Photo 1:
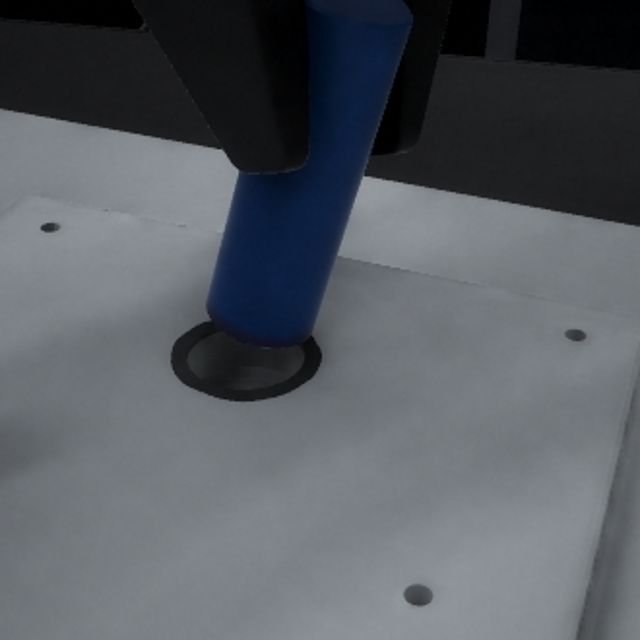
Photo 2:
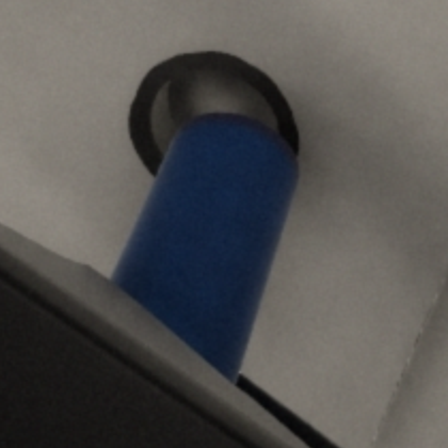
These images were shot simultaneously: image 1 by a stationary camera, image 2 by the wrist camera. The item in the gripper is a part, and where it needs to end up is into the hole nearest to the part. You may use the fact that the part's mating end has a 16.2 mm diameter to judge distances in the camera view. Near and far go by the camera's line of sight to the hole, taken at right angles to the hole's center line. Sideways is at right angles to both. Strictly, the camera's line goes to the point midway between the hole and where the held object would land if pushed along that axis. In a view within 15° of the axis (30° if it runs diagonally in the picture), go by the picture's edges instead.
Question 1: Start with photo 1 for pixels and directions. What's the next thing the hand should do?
Swing the part's back end 14° left and 3° away from the camera, pivoting on its leading end. Move the part 2 mm left and 4 mm towards the camera. Then slide it straight in.
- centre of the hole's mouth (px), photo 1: [246, 354]
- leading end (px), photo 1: [259, 316]
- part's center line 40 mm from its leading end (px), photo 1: [332, 69]
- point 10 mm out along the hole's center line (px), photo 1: [245, 296]
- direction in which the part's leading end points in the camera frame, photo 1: [-0.30, 0.77, 0.56]
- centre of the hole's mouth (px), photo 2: [212, 132]
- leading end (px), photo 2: [235, 160]
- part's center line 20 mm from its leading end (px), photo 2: [188, 283]
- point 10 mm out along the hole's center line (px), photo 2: [189, 169]
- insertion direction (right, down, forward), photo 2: [0.31, -0.49, 0.82]
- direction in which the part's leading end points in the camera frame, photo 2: [0.30, -0.69, 0.66]
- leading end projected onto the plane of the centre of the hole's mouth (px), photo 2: [243, 145]
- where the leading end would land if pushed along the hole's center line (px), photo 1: [259, 340]
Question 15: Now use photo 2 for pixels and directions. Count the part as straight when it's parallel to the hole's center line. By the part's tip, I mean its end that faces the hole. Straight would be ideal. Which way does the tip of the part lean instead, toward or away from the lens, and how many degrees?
Toward the lens, 13°
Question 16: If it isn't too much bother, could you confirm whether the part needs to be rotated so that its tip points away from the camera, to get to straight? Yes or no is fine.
Yes
